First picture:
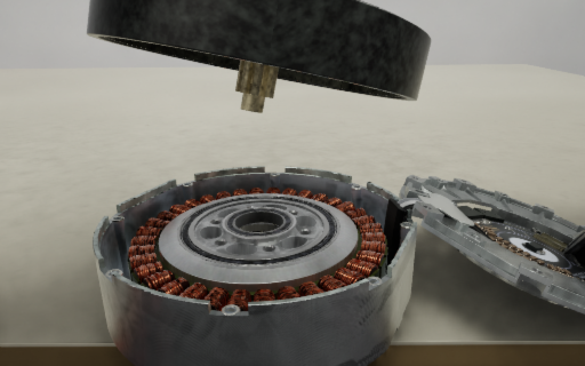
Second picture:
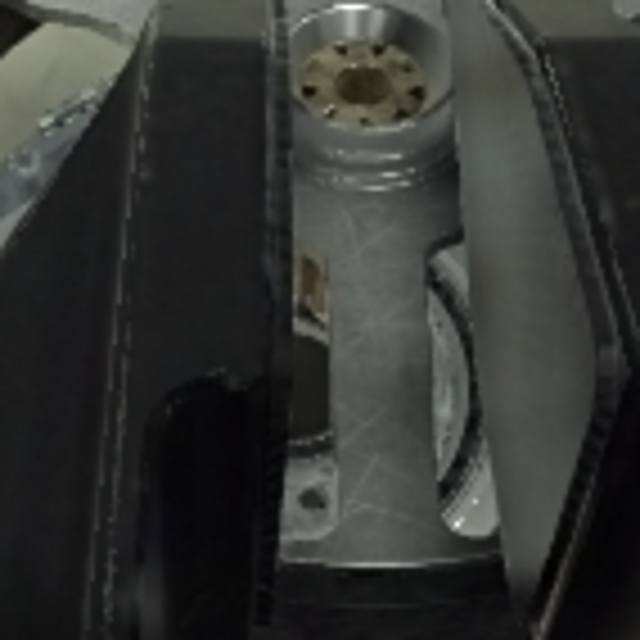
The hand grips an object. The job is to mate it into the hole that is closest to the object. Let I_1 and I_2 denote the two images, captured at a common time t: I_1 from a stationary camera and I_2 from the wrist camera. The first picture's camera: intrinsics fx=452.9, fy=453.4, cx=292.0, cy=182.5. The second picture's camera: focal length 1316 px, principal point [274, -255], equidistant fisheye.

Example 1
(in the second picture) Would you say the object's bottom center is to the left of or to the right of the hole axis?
right
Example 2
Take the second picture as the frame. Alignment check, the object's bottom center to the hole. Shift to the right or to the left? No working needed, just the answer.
left
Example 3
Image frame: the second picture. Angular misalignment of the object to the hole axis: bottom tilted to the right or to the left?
right
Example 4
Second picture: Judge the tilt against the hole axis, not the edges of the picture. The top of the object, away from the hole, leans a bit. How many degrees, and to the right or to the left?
4° to the left
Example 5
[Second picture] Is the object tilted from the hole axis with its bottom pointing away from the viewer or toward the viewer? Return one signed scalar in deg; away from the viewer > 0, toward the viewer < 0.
-14
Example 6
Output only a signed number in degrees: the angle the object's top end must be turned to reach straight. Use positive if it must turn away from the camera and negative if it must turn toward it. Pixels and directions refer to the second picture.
-14
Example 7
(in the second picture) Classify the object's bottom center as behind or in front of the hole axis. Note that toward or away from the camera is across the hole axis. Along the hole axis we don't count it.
in front
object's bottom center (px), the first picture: [251, 111]
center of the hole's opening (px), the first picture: [259, 221]
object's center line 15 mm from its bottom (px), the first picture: [261, 55]
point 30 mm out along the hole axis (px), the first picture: [255, 126]
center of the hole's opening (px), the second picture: [292, 379]
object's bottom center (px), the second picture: [337, 298]
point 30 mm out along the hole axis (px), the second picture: [309, 292]
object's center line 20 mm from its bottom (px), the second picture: [353, 165]
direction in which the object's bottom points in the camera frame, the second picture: [-0.03, 0.86, 0.51]
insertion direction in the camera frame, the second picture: [-0.04, 0.70, 0.71]
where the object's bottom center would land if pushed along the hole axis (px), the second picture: [312, 399]
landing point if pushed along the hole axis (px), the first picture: [256, 225]
